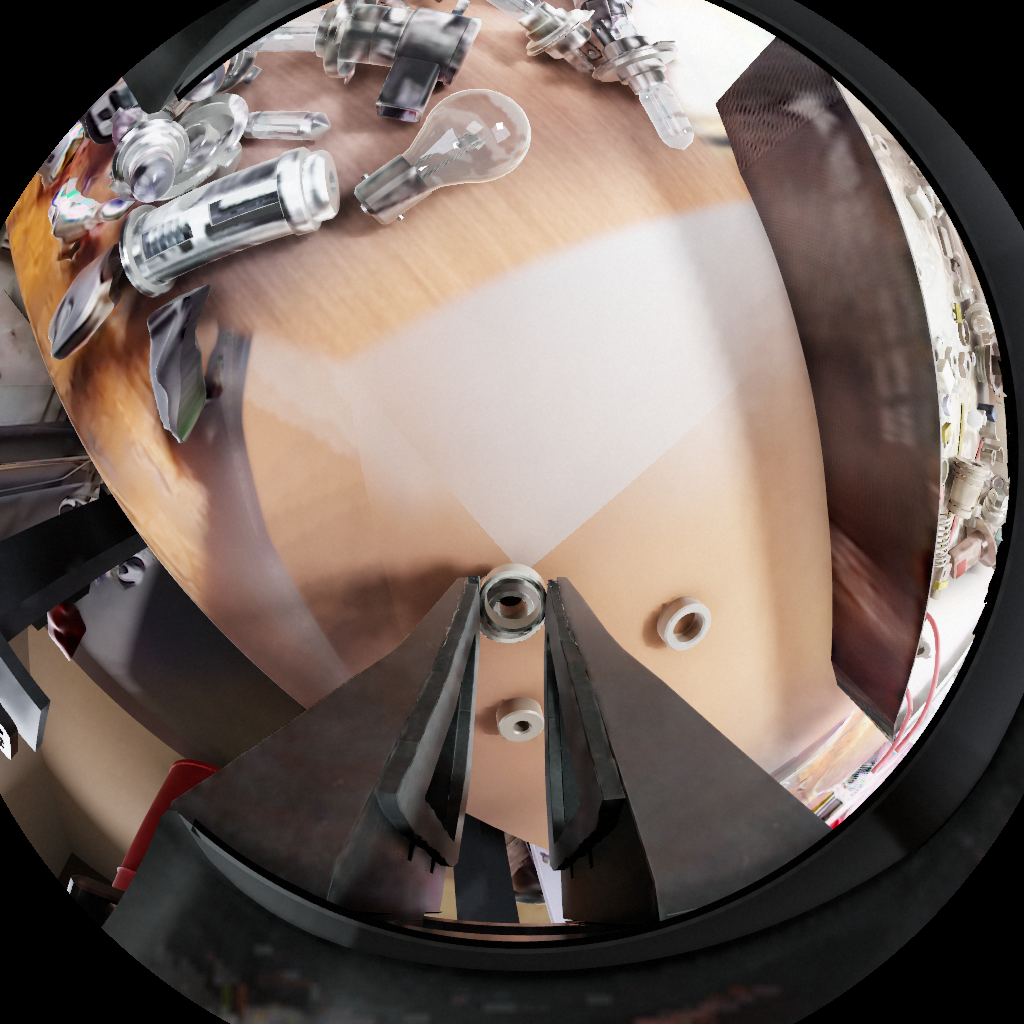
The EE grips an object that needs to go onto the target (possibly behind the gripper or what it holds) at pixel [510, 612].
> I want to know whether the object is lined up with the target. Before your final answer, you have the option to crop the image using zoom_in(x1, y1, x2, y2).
zoom_in(390, 470, 620, 700)
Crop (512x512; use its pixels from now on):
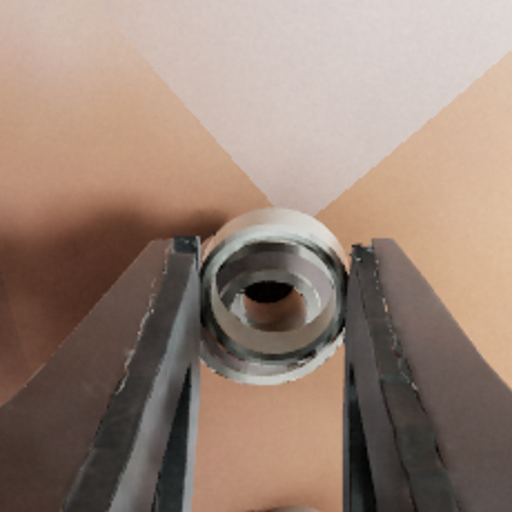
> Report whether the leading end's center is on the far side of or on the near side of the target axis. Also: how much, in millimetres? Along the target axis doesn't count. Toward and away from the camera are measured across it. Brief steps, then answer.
Leading end at (274, 277), target at (268, 317)
Gap along the axis ≈ 3.8 mm
Pushed straight on, it lands at (270, 262)
Its miss has a component of 51.7 px to the near side
Scale that way ≈ 7.01 px/mm
Offset = 51.7 / 7.01 = 7.4 mm
Final answer: Near side, 7.4 mm
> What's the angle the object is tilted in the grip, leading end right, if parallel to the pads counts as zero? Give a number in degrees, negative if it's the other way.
0
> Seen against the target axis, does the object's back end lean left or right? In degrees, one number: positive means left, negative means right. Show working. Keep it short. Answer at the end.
Leading end at (274, 277)
10 mm back along its center line: (272, 311)
If it were straight, that would be at (287, 318)
The difference has a component of 12.8 px left
At about 9.28 px/mm, that's 12.8 / 9.28 = 1.4 mm
Its back end leans asin(1.4 / 10) = 8° that way, so its leading end points right
Final answer: 8
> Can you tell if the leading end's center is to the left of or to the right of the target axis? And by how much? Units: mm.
Right, 2.1 mm
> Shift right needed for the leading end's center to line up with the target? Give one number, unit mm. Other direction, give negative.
-2.1
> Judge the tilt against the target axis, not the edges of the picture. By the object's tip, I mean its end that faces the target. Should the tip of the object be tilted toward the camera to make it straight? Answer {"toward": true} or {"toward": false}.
{"toward": true}
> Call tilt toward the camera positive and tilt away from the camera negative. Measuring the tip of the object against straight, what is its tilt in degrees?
-8°
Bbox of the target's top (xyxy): [182, 240, 351, 387]
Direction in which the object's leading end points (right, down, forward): [0.03, -0.17, 0.98]
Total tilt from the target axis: 11 deg
